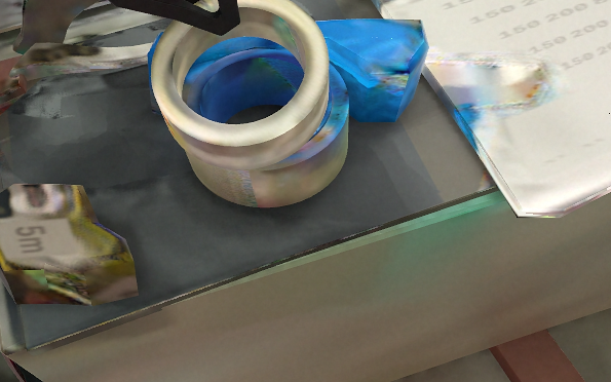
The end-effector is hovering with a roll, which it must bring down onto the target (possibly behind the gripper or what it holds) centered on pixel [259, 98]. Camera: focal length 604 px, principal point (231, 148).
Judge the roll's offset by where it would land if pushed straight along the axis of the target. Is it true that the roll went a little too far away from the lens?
No
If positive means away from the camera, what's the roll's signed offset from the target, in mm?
-11.1 mm
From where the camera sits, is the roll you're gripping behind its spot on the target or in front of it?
In front
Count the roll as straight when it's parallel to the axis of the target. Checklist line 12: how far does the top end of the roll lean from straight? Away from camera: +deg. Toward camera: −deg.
-6°
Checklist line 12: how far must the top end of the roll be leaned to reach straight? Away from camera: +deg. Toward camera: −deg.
6°
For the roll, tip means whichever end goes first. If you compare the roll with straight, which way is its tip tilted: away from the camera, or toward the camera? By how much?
Away from the camera, 6 degrees
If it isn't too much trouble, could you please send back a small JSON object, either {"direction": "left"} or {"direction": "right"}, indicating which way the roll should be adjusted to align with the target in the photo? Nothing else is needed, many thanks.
{"direction": "right"}
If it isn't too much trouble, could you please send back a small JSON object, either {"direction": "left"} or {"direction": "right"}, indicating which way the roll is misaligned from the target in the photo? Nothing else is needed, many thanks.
{"direction": "left"}
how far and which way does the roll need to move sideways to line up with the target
8.8 mm right
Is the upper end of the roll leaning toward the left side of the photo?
Yes
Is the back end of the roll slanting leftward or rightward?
It slants leftward.
